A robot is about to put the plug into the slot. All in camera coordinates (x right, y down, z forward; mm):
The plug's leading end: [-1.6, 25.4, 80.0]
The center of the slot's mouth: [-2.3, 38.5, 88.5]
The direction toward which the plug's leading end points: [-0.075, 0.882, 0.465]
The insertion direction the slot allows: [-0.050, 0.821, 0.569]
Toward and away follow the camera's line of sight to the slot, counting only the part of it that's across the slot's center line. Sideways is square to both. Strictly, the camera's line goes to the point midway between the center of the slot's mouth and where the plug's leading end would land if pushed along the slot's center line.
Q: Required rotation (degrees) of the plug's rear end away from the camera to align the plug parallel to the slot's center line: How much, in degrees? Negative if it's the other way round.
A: -7

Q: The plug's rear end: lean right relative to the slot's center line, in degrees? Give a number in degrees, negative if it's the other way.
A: 1

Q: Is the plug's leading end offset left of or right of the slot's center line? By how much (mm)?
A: 0 mm

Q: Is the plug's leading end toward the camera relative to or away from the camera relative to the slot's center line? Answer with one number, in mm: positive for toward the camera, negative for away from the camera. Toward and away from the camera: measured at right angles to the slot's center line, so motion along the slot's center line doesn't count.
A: 0
